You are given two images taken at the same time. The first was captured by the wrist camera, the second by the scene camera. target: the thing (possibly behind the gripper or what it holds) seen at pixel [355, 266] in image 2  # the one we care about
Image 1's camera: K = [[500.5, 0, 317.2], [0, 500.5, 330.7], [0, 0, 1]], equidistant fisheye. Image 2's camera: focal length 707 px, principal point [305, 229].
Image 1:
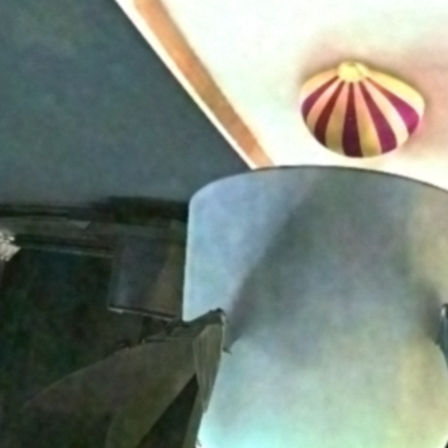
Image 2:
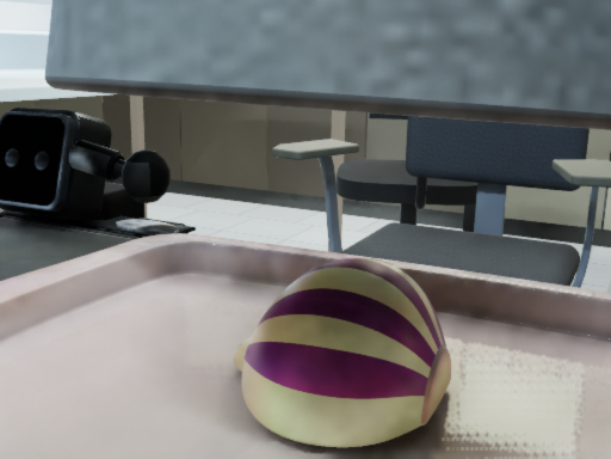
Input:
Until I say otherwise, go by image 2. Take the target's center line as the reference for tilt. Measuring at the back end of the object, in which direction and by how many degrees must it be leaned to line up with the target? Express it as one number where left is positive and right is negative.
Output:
+2.4°
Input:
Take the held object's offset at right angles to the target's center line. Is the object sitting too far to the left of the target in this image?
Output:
No
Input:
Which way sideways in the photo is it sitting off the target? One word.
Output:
right
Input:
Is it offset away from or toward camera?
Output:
Toward
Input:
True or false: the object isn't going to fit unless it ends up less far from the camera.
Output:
False
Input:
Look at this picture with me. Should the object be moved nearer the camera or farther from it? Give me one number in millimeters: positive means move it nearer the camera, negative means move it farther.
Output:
-1.3 mm
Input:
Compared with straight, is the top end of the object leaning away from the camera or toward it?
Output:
Away
